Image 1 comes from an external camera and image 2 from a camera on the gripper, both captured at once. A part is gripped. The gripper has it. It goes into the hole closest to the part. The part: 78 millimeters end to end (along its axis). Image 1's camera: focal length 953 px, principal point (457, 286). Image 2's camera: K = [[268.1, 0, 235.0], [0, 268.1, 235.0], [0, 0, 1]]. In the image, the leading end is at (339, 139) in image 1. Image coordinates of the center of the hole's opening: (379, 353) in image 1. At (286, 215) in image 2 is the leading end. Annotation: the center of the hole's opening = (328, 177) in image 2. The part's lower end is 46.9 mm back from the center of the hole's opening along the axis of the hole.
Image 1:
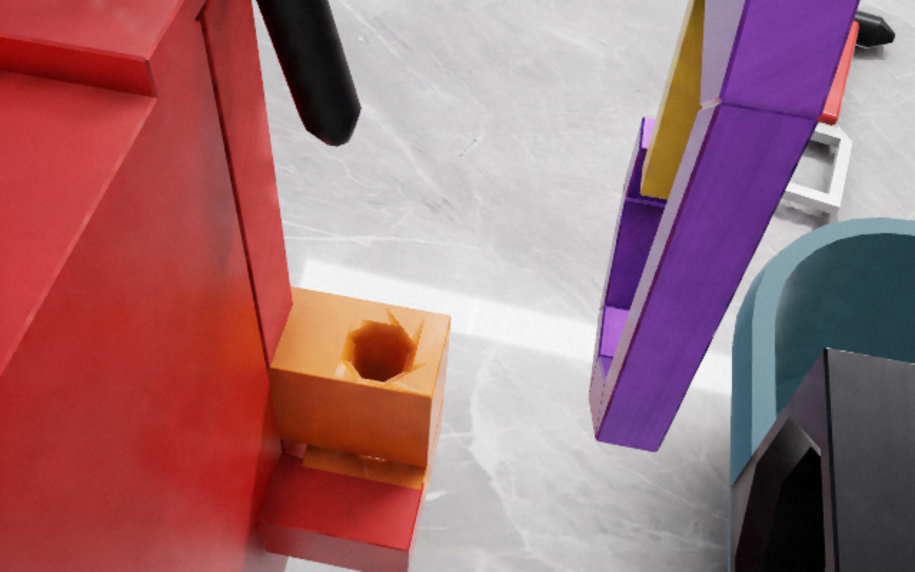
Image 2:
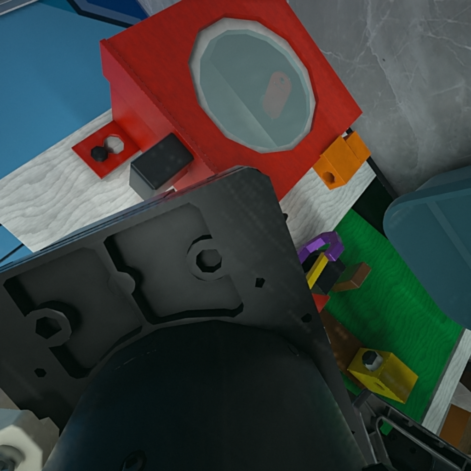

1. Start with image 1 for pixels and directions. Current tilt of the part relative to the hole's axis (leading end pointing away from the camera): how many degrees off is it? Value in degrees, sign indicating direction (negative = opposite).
-7
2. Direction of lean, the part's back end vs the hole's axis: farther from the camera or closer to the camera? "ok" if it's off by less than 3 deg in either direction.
Farther
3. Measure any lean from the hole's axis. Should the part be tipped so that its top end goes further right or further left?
right
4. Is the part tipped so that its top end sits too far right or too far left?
left
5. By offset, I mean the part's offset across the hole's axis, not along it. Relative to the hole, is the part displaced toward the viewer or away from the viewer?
Away from the viewer
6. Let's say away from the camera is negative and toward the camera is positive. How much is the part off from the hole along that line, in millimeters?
-1.0 mm
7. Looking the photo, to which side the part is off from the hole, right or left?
Left
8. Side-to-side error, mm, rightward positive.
-4.3 mm
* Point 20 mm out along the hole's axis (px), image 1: (377, 278)
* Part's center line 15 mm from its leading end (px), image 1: (303, 33)
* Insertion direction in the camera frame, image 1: [-0.06, 0.59, 0.80]
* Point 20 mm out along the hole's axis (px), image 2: (312, 194)
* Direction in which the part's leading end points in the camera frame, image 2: [0.77, -0.48, 0.42]
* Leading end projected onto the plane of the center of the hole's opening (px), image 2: (324, 173)
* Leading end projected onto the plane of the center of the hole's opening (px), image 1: (352, 348)
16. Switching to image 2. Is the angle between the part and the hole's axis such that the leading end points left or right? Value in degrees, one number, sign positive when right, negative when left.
12
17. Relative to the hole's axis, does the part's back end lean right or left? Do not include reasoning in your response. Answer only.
Left
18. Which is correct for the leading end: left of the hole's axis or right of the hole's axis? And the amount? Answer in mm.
Left, 4.2 mm
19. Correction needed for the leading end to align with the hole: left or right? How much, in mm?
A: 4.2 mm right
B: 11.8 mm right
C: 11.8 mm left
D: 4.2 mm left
A
